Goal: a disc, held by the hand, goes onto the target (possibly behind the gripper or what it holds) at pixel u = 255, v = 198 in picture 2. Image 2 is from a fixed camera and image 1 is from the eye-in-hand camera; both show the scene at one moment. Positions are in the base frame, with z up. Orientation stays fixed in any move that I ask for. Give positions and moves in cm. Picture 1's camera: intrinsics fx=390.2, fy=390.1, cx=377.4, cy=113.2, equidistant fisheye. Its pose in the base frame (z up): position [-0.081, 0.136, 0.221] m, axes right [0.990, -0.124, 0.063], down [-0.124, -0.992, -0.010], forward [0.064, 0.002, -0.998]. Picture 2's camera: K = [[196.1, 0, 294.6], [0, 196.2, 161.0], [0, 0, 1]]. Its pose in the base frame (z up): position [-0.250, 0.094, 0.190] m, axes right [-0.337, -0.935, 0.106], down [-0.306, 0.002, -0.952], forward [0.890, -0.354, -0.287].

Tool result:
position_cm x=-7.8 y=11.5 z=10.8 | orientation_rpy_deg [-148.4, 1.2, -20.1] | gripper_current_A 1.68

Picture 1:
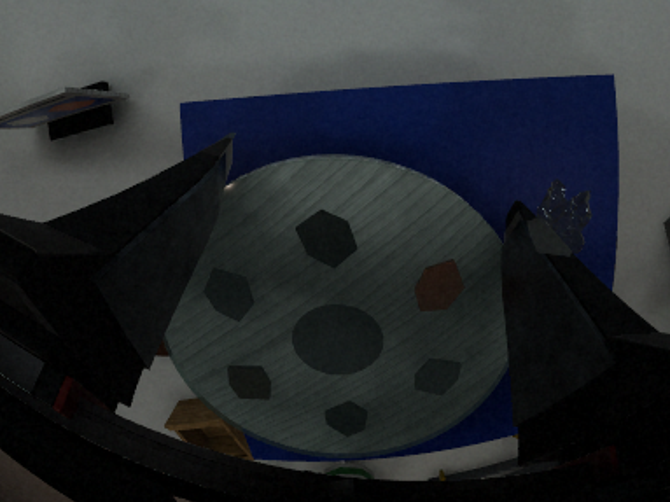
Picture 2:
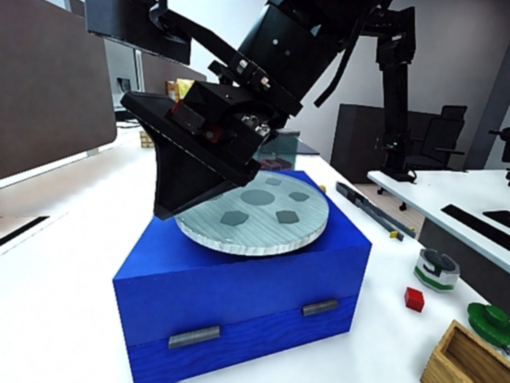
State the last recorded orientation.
[-148.4, 1.2, -20.1]
